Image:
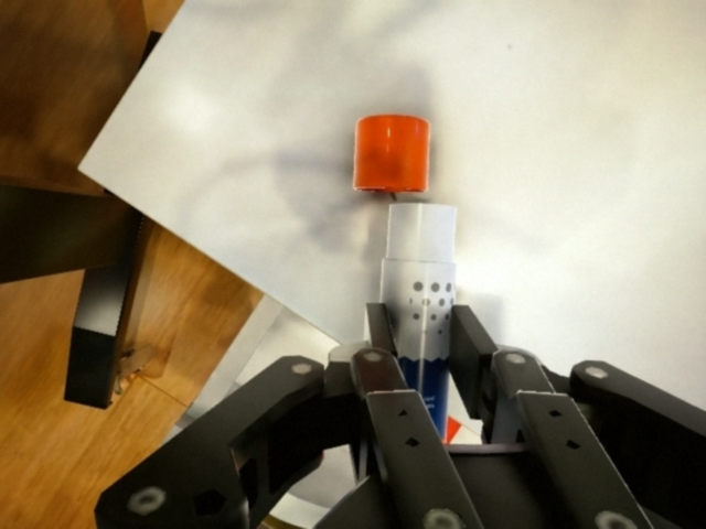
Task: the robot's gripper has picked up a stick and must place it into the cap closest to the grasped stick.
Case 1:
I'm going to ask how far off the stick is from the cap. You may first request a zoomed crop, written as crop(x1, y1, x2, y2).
crop(300, 120, 600, 420)
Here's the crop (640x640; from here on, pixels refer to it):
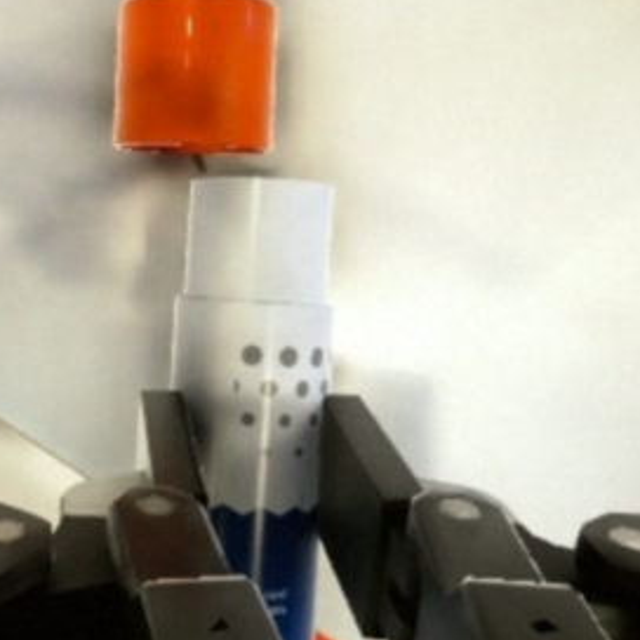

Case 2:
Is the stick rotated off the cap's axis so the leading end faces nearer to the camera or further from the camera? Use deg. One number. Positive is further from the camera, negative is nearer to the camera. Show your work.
Leading end at [261, 184]
50 mm back along its center line: [243, 482]
If it were straight, that would be at [247, 477]
The difference has a component of 5.3 px nearer to the camera
At about 1.54 px/mm, that's 5.3 / 1.54 = 3.4 mm
Its rear end leans asin(3.4 / 50) = 4° that way, so its leading end points further from the camera
So: 4

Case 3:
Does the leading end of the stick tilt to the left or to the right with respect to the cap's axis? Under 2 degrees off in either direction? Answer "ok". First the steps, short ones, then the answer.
Leading end at [261, 184]
50 mm back along its center line: [243, 482]
If it were straight, that would be at [247, 477]
The difference has a component of 3.9 px to the left
At about 5.93 px/mm, that's 3.9 / 5.93 = 0.7 mm
Its rear end leans asin(0.7 / 50) = 1° that way, so its leading end points to the right
So: ok

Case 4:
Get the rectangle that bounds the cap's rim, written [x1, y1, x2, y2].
[120, 144, 265, 153]

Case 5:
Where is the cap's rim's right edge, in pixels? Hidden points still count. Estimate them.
[265, 151]

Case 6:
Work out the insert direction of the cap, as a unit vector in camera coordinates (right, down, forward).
[0.04, -0.99, -0.10]

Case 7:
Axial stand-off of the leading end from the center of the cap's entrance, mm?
5.7 mm

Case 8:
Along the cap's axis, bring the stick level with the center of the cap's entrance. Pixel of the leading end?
[263, 150]
